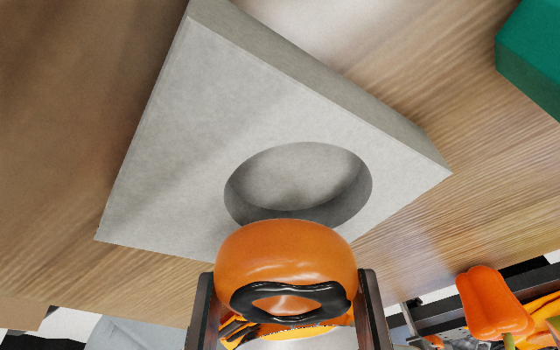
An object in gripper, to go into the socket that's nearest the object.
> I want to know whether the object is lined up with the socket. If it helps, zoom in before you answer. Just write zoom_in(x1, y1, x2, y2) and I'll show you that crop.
zoom_in(190, 30, 510, 350)
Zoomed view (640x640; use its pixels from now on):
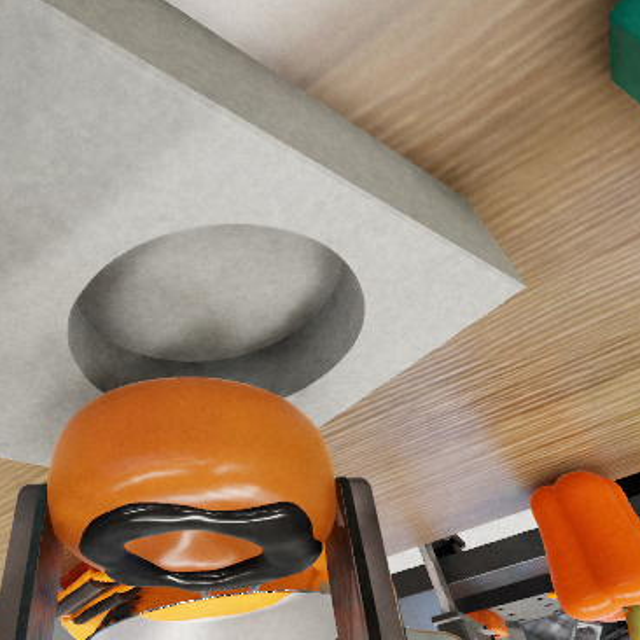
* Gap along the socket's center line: 0.0094 m
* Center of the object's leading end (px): (190, 437)
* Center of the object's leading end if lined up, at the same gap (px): (225, 373)
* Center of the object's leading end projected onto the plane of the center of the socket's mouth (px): (186, 402)

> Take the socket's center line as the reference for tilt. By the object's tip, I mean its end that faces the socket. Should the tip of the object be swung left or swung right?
It should be swung left.

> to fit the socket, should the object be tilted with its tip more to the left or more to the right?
left

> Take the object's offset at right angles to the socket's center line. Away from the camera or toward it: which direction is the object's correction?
Toward the camera.

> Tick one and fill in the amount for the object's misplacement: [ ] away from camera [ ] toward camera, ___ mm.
Away from camera, 23.6 mm

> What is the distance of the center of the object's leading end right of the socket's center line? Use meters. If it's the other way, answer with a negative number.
-0.0093

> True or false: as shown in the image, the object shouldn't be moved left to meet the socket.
True
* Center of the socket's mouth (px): (218, 336)
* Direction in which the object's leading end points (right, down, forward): [-0.01, -0.75, 0.66]
